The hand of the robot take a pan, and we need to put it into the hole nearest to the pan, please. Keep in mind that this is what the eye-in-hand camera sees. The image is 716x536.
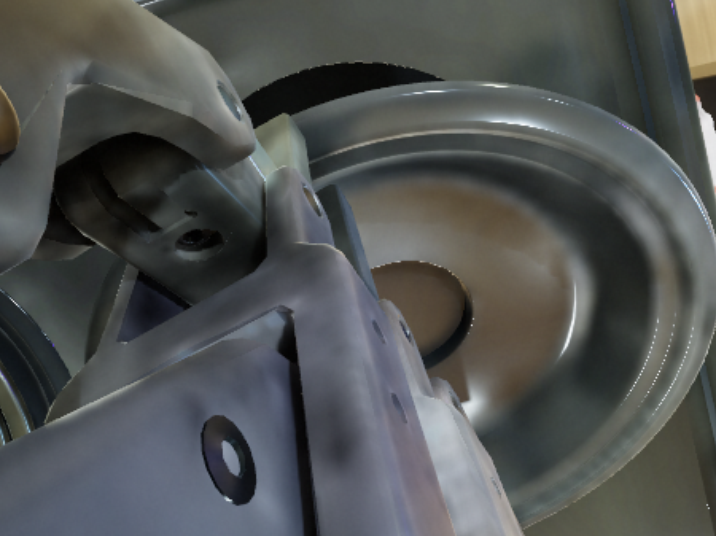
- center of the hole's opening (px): (359, 260)
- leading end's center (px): (396, 313)
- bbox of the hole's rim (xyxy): [162, 62, 556, 446]
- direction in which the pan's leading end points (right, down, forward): [-0.16, -0.52, 0.84]

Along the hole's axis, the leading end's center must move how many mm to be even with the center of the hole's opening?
Unclear from nearly end-on: probably 47 to 73 mm. A look from the side would help.
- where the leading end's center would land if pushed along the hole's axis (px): (386, 279)

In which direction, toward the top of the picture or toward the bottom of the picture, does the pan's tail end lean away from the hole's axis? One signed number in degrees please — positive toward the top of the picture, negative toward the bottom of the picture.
-26

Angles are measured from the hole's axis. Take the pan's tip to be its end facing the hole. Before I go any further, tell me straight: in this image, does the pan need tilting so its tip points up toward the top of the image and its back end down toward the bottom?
No

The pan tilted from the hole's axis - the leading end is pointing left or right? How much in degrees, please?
left, 9°

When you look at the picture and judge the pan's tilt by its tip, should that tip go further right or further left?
The tip should go further right.

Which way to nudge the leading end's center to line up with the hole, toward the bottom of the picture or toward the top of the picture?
up

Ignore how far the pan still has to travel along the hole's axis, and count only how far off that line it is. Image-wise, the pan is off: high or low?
Low
